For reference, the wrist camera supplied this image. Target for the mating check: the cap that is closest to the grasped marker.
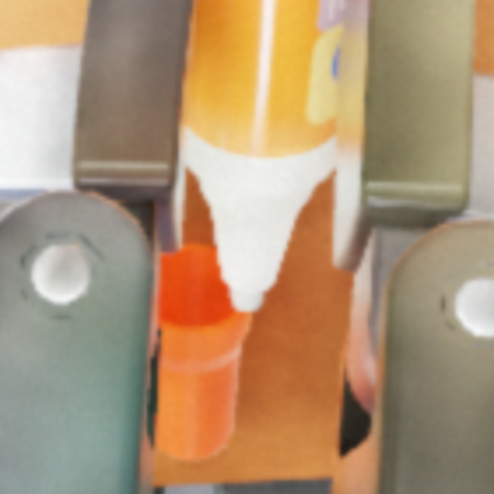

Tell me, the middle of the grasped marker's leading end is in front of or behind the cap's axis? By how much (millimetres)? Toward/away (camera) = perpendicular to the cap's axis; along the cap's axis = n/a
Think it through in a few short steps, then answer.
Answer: Leading end at [246, 304], cap at [192, 287]
Gap along the axis ≈ 4.1 mm
Pushed straight in, it lands at [244, 328]
Its miss has a component of 38.6 px toward the viewer
Scale that way ≈ 6.3 px/mm
Offset = 38.6 / 6.3 = 6.1 mm
Answer: in front, 6.1 mm
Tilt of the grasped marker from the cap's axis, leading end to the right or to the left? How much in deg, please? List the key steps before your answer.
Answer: Leading end at [246, 304]
30 mm back along its center line: [263, 94]
If it were straight, that would be at [259, 92]
The difference has a component of 3.2 px to the right
At about 10.52 px/mm, that's 3.2 / 10.52 = 0.3 mm
Its rear end leans asin(0.3 / 30) = 1° that way, so its leading end points to the left
Answer: left, 1°
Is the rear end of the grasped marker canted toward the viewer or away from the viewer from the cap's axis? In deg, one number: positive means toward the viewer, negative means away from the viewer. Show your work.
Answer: Leading end at [246, 304]
30 mm back along its center line: [263, 94]
If it were straight, that would be at [259, 92]
The difference has a component of 2.2 px toward the viewer
At about 6.42 px/mm, that's 2.2 / 6.42 = 0.3 mm
Its rear end leans asin(0.3 / 30) = 1° that way, so its leading end points away from the viewer
Answer: +1
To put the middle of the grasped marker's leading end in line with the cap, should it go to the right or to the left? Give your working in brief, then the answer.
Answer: Leading end at [246, 304], cap at [192, 287]
Gap along the axis ≈ 4.1 mm
Pushed straight in, it lands at [244, 328]
Its miss has a component of 53.4 px to the right
Scale that way ≈ 8.56 px/mm
Offset = 53.4 / 8.56 = 6.2 mm
Answer: left
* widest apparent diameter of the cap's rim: 107 px
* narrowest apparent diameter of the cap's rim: 77 px
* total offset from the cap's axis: 8.7 mm
